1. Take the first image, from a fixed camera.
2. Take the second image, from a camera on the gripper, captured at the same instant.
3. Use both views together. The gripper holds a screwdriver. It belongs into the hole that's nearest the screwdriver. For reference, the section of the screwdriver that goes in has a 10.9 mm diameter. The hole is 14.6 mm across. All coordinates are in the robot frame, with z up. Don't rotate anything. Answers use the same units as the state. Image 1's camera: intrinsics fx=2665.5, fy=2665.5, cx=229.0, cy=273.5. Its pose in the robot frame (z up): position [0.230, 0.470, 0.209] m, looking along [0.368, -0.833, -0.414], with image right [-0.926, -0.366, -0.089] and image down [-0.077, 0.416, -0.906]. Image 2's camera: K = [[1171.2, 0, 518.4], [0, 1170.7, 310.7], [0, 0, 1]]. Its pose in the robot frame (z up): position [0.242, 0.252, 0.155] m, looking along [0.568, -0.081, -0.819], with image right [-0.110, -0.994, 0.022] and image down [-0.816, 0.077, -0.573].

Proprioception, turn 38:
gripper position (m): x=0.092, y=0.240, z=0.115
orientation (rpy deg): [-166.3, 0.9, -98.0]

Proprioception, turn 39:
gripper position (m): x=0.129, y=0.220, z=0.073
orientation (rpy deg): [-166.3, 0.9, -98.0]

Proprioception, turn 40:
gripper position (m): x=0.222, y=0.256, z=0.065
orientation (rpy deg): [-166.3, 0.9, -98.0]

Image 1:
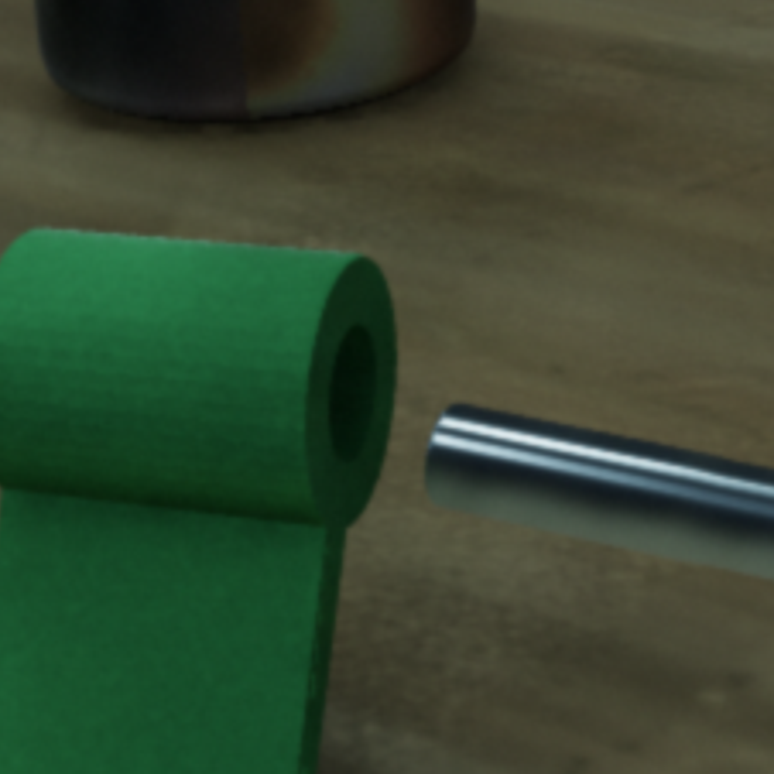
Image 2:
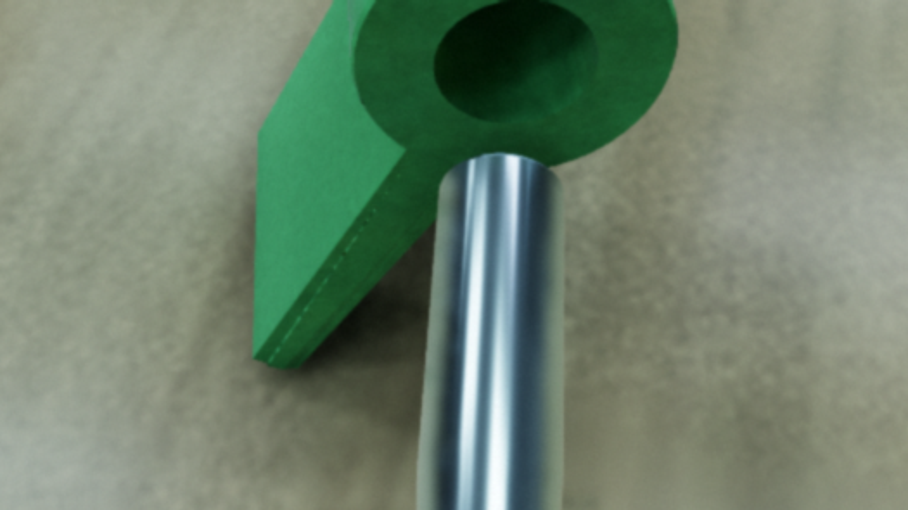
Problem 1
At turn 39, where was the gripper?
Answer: x=0.129, y=0.220, z=0.073
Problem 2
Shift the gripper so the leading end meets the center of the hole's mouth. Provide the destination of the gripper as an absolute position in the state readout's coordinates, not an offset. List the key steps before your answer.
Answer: Now at x=0.222, y=0.256, z=0.065
Move by x=0.010, y=-0.002, z=0.005
x: 0.222 + 0.010 = 0.232
y: 0.256 - 0.002 = 0.254
z: 0.065 + 0.005 = 0.070
=> x=0.232, y=0.254, z=0.070
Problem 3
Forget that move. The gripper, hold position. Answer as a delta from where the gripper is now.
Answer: x=0.000, y=0.000, z=0.000
